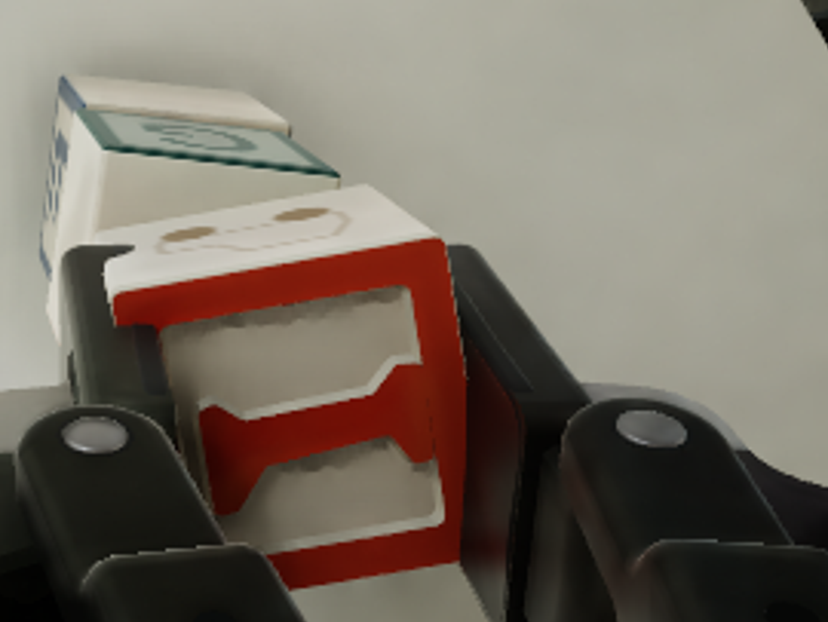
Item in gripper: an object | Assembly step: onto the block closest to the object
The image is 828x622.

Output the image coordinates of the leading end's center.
(253, 342)
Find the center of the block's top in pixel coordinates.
(206, 278)
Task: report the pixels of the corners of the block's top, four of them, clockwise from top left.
(102, 144), (346, 172), (306, 408), (68, 383)
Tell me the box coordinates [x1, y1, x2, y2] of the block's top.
[68, 144, 346, 408]
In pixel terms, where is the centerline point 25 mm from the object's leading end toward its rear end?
(293, 410)
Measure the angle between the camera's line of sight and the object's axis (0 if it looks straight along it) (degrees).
17 degrees
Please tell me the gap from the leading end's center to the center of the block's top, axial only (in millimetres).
26.9 mm
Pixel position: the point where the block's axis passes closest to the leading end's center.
(255, 344)
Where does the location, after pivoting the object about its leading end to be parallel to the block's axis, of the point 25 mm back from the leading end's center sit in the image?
(313, 423)
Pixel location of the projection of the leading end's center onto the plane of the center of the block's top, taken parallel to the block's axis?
(204, 276)
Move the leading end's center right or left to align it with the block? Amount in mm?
Right, 0.3 mm
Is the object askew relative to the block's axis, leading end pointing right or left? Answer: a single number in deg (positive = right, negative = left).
4
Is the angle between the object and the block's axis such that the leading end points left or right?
Right
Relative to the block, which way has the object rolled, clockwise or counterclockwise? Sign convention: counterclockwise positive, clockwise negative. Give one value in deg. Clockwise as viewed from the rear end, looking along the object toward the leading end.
18
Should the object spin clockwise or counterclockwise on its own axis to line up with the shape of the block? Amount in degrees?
Clockwise, 18 degrees
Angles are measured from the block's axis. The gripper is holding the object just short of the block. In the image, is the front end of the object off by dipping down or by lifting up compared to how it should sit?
down
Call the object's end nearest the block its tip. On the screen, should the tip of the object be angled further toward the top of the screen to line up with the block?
Yes
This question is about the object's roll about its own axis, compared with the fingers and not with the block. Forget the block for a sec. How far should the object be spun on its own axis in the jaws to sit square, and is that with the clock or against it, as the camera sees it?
10 degrees with the clock
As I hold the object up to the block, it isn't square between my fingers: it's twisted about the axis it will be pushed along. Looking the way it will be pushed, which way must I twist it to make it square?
Clockwise
